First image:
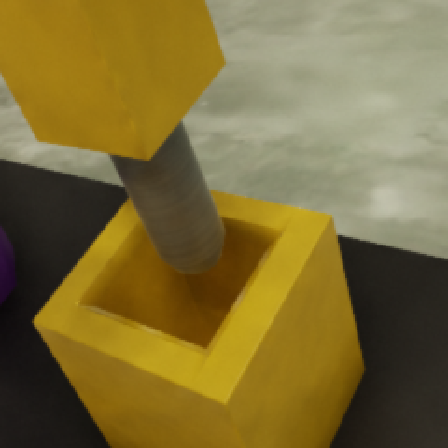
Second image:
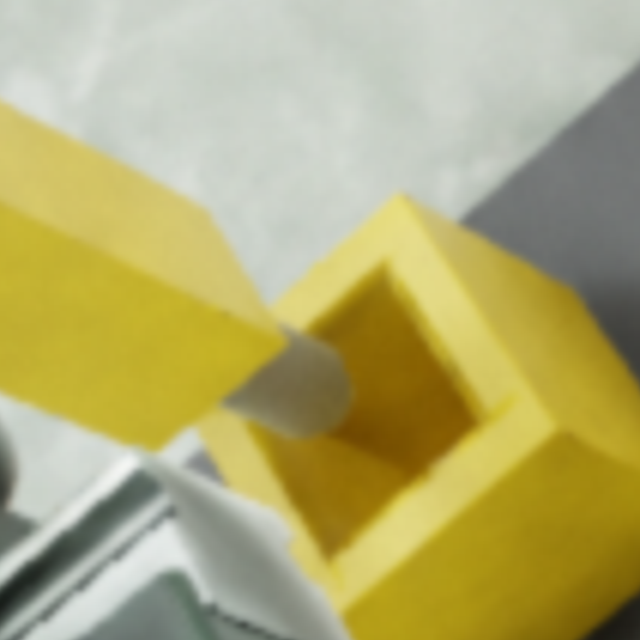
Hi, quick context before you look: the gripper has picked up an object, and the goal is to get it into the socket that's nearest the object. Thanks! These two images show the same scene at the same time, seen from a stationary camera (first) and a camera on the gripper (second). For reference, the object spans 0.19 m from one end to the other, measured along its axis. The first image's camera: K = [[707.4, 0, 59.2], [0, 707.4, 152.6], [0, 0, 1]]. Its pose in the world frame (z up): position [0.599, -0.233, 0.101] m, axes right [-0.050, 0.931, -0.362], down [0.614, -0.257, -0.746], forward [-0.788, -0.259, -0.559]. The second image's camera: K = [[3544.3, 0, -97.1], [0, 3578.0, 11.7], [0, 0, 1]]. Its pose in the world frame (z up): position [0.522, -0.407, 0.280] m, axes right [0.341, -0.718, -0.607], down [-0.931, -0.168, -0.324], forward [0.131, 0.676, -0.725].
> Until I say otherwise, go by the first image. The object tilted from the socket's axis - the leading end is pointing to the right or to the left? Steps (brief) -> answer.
Leading end at (197, 256)
30 mm back along its center line: (100, 35)
If it were straight, that would be at (112, 33)
The difference has a component of 12.2 px to the left
At about 11.22 px/mm, that's 12.2 / 11.22 = 1.1 mm
Its tail end leans asin(1.1 / 30) = 2° that way, so its leading end points to the right
Answer: Right

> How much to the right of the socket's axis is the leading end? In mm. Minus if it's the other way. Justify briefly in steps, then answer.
Leading end at (197, 256), socket at (177, 268)
Gap along the axis ≈ 1.2 mm
Pushed straight in, it lands at (200, 263)
Its miss has a component of 22.6 px to the right
Scale that way ≈ 8.79 px/mm
Offset = 22.6 / 8.79 = 2.6 mm
Answer: 2.6
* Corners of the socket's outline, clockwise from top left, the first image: (155, 204), (277, 233), (206, 350), (81, 302)
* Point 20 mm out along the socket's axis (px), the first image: (123, 136)
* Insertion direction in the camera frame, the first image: [0.36, 0.75, 0.56]
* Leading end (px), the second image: (323, 398)
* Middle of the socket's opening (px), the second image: (357, 409)
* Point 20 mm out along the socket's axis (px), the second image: (222, 344)
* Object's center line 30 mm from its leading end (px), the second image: (124, 305)
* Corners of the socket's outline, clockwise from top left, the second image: (234, 397), (384, 265), (486, 422), (329, 556)
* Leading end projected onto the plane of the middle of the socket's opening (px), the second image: (331, 401)

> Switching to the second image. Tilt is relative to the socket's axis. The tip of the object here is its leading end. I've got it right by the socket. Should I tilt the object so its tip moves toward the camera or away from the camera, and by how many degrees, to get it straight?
Tip toward the camera, 2°

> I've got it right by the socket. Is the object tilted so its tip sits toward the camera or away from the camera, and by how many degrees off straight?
Tip away from the camera, 2°
